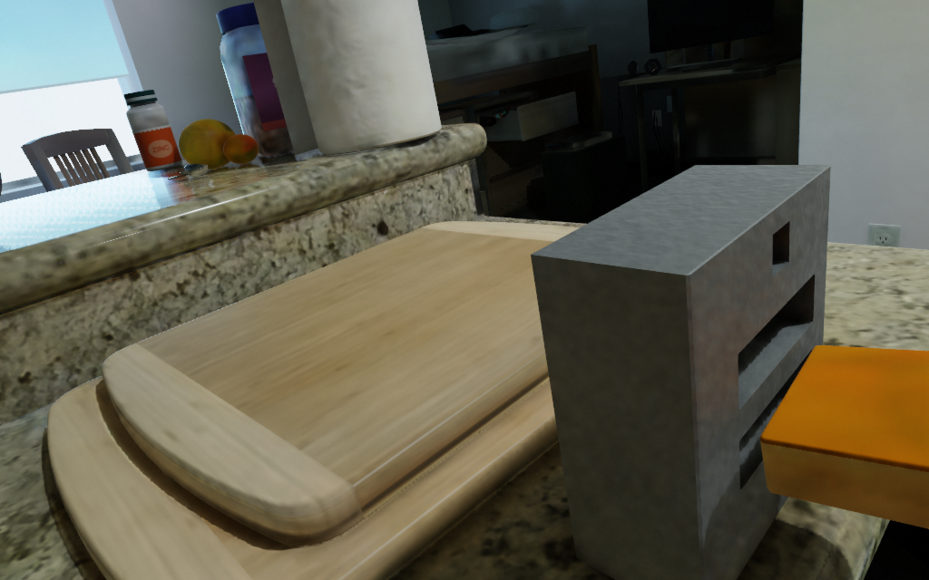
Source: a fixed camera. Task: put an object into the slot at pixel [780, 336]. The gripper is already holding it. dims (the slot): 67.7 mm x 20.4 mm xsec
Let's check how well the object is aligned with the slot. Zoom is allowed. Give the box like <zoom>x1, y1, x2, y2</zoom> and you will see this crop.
<zoom>489, 140, 929, 580</zoom>
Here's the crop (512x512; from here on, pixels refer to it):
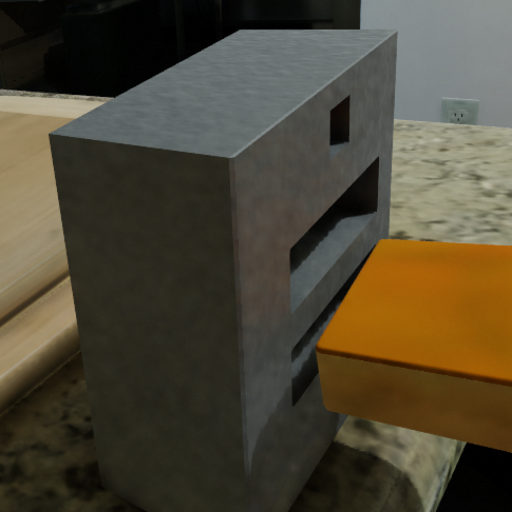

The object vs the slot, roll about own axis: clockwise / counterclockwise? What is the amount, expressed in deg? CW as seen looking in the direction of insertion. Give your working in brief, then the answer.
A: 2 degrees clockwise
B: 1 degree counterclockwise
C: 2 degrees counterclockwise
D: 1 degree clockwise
Across its leading end, its midline runs from (348, 285) to (356, 344)
Matched to the slot, that would run from (348, 286) to (356, 343)
So it's rolled about 2° clockwise
Final answer: A

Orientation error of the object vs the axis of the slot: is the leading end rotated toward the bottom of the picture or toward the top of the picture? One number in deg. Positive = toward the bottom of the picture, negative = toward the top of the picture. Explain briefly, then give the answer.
Leading end at (352, 315)
30 mm back along its center line: (482, 331)
If it were straight, that would be at (480, 349)
The difference has a component of 17.7 px toward the top of the picture
At about 3.94 px/mm, that's 17.7 / 3.94 = 4.5 mm
Its rear end leans asin(4.5 / 30) = 9° that way, so its leading end points toward the bottom of the picture
Final answer: 9

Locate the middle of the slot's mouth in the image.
(338, 228)

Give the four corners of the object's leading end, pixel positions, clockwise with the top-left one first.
(378, 237), (385, 291), (319, 410), (310, 345)

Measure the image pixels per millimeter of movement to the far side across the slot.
1.1

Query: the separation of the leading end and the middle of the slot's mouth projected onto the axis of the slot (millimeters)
8.5 mm

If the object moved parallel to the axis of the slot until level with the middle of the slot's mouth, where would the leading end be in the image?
(321, 307)
